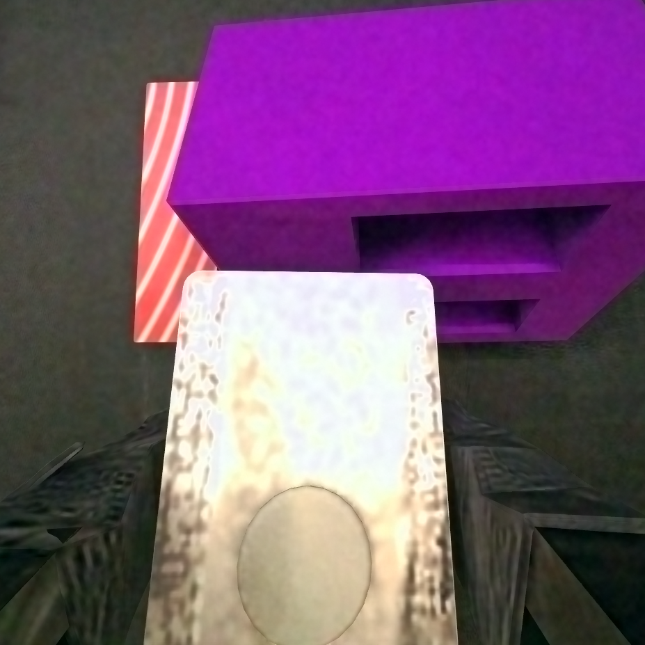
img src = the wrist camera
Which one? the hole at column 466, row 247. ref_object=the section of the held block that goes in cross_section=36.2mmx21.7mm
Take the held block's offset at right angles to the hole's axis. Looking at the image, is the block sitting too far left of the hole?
Yes
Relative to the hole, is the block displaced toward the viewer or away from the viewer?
Away from the viewer
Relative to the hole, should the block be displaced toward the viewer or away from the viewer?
Toward the viewer
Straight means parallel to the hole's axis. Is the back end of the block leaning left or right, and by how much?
Left, 2°
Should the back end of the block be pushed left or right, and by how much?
Right, 2°
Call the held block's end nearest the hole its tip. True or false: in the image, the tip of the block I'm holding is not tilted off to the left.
True
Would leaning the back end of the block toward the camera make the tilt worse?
No
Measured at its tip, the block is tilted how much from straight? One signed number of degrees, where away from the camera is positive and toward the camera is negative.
-15°
